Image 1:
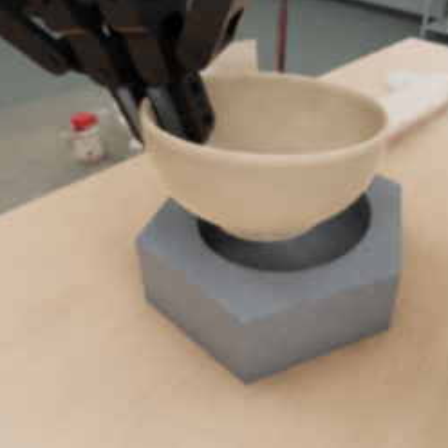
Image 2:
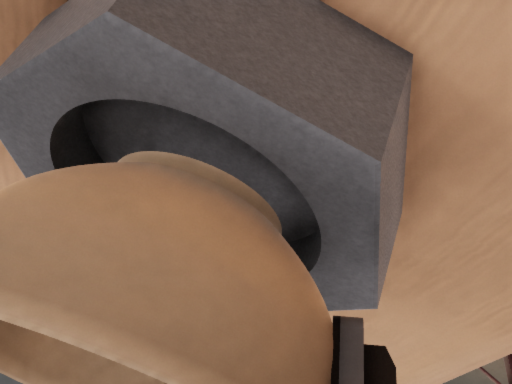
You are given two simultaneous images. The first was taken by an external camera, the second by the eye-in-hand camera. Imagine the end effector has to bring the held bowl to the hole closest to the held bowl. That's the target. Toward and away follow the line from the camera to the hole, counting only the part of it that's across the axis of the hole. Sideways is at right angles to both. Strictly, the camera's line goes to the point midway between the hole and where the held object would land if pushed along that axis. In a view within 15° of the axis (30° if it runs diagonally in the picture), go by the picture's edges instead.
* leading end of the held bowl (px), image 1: (269, 209)
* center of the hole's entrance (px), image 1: (288, 207)
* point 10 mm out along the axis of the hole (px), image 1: (288, 190)
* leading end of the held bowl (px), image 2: (196, 206)
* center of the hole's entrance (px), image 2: (181, 208)
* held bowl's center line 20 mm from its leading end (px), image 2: (167, 272)
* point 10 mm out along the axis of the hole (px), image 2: (167, 236)
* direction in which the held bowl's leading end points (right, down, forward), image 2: [0.32, -0.82, 0.48]
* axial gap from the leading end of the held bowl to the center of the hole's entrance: 2.6 mm
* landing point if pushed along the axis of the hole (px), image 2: (200, 199)
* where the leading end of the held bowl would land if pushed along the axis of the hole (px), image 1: (269, 213)

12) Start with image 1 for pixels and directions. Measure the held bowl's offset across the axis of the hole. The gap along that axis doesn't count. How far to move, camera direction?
4.4 mm away from the camera.

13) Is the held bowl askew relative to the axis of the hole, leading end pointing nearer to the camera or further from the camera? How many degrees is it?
6° nearer

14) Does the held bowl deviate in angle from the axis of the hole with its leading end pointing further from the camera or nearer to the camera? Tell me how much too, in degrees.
6° nearer

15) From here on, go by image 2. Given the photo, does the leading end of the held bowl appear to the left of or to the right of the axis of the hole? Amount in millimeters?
3.4 mm right
